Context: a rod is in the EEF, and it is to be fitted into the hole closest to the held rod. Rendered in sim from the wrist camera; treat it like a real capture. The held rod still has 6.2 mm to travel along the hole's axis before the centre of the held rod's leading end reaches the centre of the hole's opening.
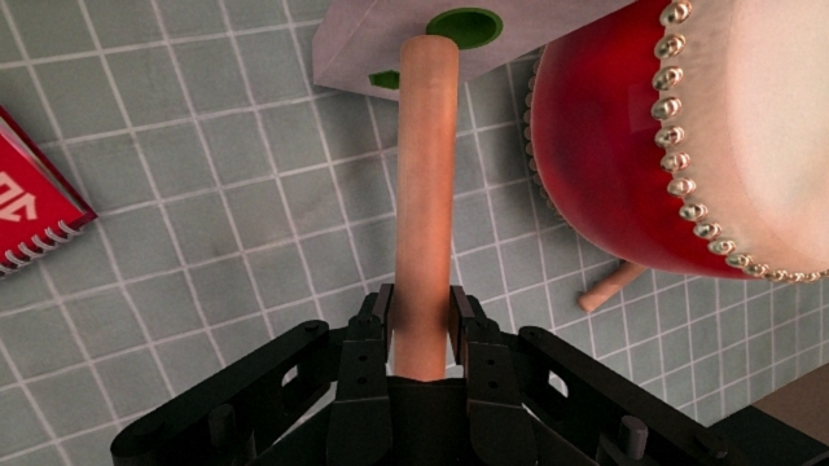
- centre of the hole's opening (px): (463, 31)
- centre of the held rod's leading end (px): (429, 44)
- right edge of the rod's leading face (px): (457, 44)
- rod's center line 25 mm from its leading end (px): (427, 107)
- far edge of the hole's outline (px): (461, 47)
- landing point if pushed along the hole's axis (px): (429, 29)
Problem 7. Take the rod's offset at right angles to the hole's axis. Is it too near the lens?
Yes
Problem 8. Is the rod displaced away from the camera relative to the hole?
No
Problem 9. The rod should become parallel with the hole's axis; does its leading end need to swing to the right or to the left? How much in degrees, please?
1° left
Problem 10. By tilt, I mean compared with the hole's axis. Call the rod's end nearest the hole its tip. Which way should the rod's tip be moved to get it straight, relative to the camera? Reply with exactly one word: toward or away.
away
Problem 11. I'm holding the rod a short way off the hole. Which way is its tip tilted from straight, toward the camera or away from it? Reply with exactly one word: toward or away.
toward
